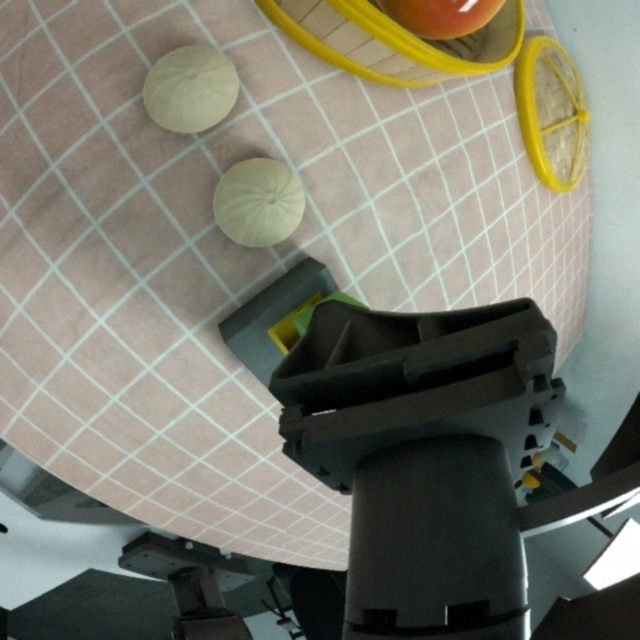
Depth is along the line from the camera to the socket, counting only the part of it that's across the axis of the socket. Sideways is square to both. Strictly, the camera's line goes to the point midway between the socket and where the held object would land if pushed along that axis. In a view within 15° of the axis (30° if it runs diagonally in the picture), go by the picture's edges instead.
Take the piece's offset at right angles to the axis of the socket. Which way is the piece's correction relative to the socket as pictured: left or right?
Left
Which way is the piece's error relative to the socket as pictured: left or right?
Right
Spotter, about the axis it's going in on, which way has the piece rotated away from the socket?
Clockwise
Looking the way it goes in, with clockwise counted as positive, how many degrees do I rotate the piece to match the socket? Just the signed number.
-9
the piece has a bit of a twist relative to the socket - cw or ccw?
cw
